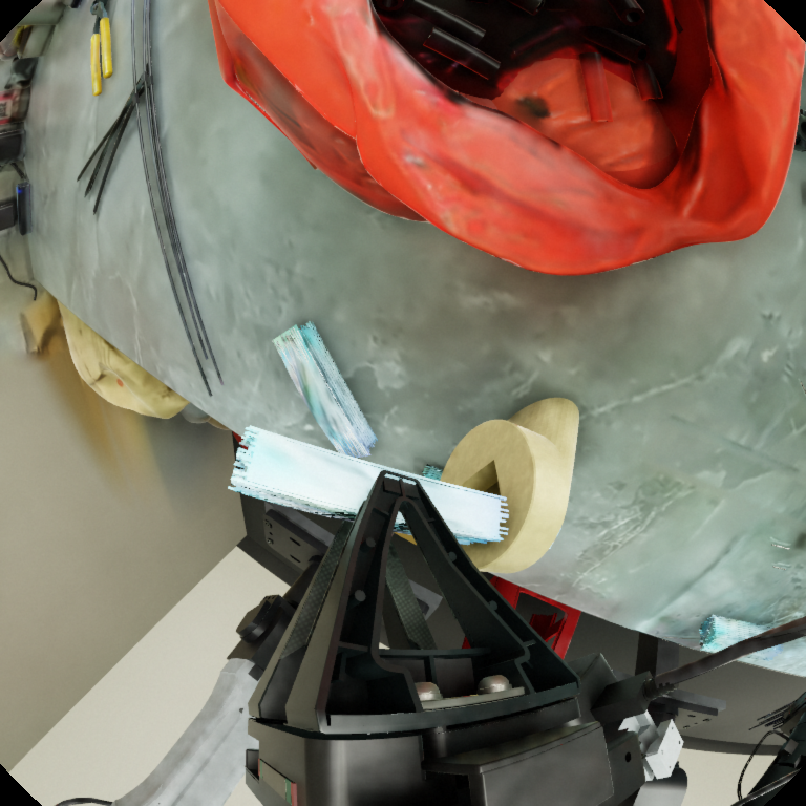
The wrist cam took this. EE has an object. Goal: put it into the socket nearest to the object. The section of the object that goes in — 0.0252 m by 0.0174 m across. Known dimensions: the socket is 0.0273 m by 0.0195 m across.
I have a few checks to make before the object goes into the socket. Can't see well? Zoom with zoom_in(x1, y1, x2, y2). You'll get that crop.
zoom_in(210, 380, 600, 770)
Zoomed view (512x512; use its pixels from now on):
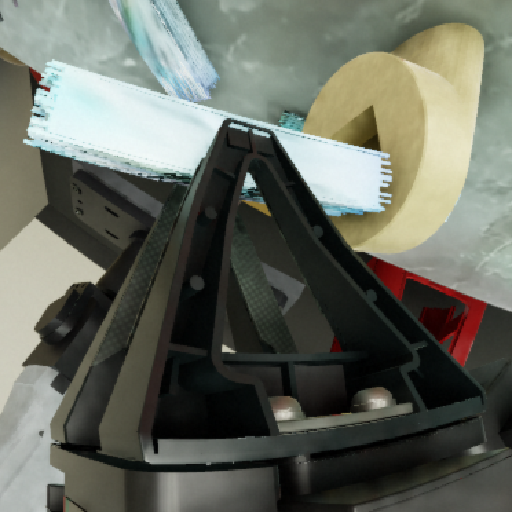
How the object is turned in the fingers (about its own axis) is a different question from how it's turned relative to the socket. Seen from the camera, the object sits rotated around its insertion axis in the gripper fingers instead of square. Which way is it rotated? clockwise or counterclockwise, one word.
clockwise
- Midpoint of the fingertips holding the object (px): [227, 161]
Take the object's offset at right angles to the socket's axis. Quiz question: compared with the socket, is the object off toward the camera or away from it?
Toward it
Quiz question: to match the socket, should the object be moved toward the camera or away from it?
Away from it
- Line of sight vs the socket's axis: 53°
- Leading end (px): [364, 187]
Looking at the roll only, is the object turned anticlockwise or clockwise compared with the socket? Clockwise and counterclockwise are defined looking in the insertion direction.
Clockwise
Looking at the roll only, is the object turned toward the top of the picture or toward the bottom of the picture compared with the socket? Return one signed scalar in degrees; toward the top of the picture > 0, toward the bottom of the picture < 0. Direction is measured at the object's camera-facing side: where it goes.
-18
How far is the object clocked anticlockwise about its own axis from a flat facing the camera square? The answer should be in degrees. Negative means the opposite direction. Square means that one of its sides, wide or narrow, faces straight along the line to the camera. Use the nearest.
13
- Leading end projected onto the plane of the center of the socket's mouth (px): [367, 188]
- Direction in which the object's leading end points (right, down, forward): [0.87, 0.32, 0.38]
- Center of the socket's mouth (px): [350, 147]
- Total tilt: 1°
